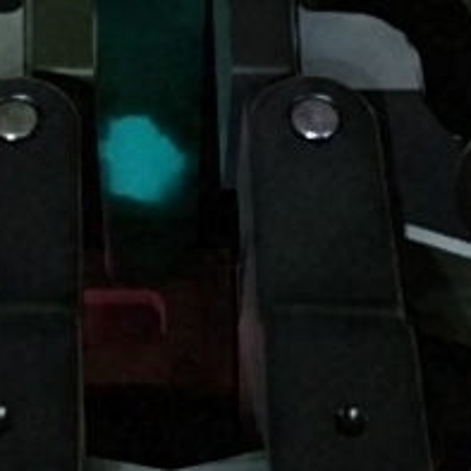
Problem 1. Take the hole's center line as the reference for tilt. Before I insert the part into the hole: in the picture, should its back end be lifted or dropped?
Dropped
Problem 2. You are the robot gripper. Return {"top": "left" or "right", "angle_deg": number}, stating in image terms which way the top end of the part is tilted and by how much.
{"top": "left", "angle_deg": 3}
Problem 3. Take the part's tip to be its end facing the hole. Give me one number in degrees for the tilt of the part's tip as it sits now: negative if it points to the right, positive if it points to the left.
-3°
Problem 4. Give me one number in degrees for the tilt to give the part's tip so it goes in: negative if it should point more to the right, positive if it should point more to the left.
+3°
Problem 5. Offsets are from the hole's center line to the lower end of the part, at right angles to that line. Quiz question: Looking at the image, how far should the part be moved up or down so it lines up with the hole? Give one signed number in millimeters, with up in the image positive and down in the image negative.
-3 mm
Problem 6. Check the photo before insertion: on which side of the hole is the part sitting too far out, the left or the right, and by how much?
The right, 5 mm
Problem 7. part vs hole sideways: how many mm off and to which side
5 mm, right
